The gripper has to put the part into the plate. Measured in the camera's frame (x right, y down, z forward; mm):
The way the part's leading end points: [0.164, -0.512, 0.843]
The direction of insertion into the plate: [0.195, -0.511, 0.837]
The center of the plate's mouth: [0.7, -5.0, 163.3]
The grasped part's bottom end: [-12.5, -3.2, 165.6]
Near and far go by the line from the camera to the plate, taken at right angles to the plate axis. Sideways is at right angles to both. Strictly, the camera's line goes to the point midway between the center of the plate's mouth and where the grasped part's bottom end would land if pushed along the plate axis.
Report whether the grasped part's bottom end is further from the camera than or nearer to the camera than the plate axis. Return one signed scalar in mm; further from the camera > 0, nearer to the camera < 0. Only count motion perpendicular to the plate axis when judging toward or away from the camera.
7.5
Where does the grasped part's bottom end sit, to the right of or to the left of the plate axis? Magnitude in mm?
Left, 11.1 mm
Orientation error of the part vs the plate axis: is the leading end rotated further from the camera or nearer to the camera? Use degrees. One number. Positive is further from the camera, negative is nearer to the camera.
1
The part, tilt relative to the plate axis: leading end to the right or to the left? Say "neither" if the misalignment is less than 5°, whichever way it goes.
neither
